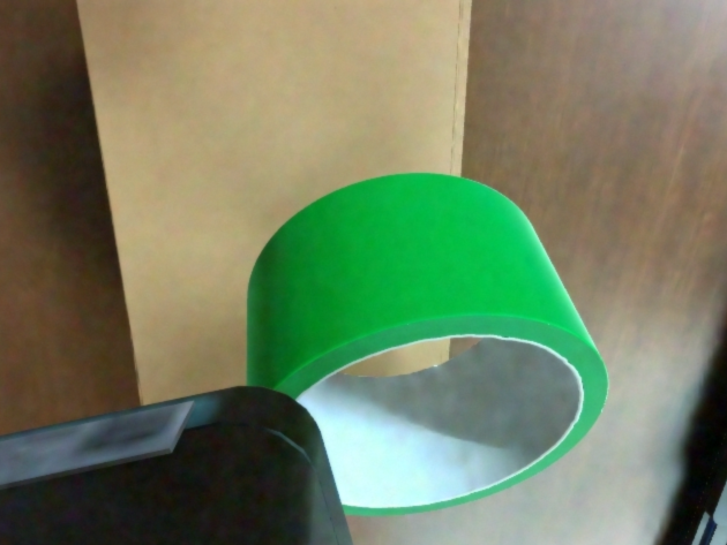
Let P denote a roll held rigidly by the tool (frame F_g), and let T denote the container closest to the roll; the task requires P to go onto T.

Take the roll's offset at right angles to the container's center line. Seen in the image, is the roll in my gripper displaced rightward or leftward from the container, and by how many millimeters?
Rightward, 38 mm
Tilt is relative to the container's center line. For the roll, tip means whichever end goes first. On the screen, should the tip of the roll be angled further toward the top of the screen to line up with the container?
No
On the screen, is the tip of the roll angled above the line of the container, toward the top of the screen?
Yes
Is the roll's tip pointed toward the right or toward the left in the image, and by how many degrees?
Toward the left, 5°
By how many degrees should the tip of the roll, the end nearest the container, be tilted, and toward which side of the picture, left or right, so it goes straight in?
5° to the right
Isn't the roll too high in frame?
No
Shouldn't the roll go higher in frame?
Yes
